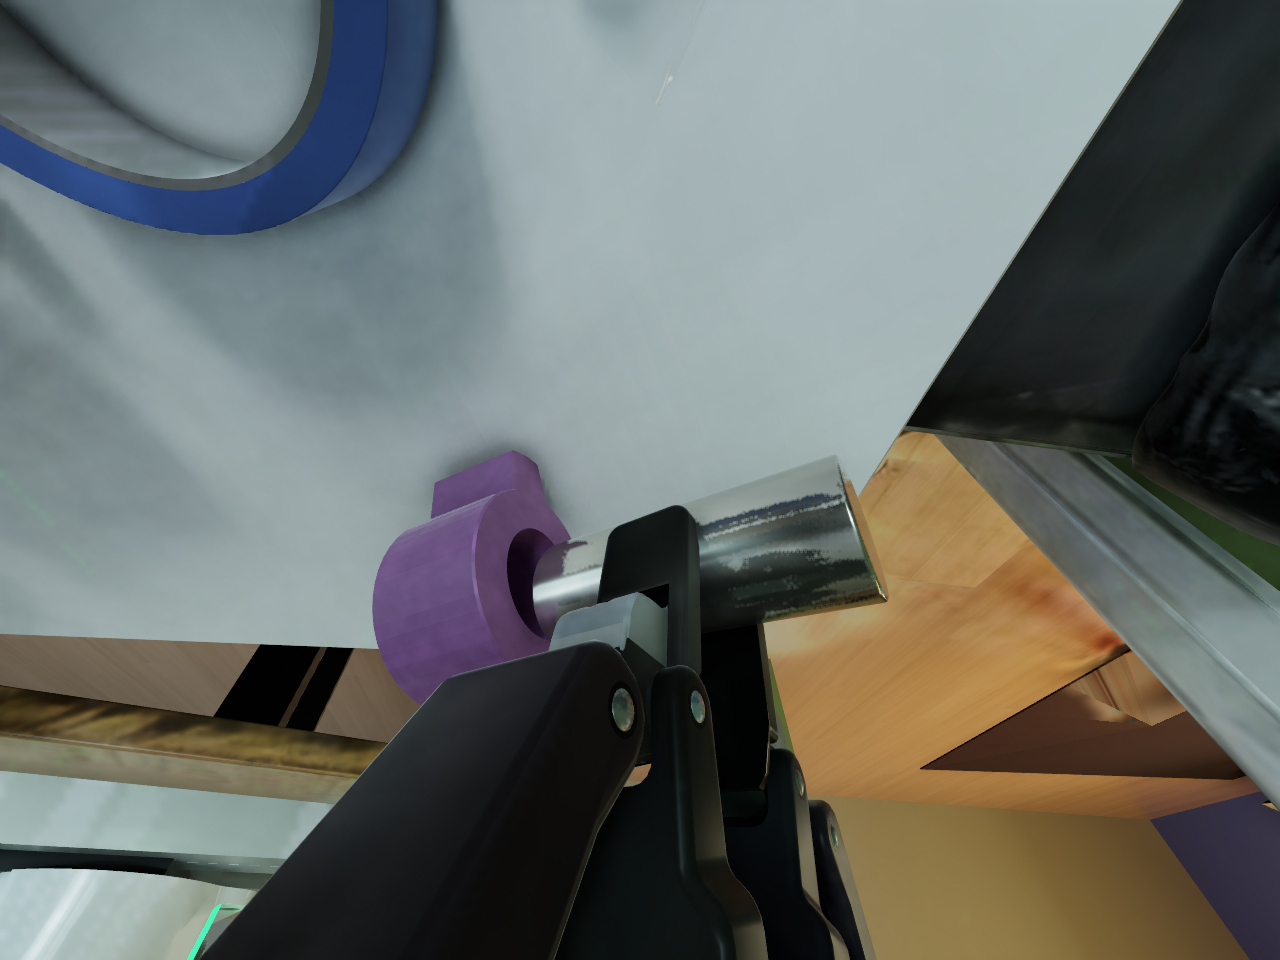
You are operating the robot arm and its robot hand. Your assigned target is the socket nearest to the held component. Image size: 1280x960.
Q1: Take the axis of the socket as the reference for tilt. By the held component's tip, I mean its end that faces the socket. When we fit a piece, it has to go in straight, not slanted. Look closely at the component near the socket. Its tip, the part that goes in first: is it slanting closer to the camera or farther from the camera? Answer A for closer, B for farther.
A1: B

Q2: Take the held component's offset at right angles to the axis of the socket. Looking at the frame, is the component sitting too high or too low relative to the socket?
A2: Too low

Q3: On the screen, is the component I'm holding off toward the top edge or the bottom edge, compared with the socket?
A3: bottom

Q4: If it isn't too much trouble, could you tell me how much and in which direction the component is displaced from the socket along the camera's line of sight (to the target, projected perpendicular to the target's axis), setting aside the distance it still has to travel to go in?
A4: 1.0 mm toward the camera

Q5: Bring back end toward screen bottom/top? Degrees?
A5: Toward screen top, 2°

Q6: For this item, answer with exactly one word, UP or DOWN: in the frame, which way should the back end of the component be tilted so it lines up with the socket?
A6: UP
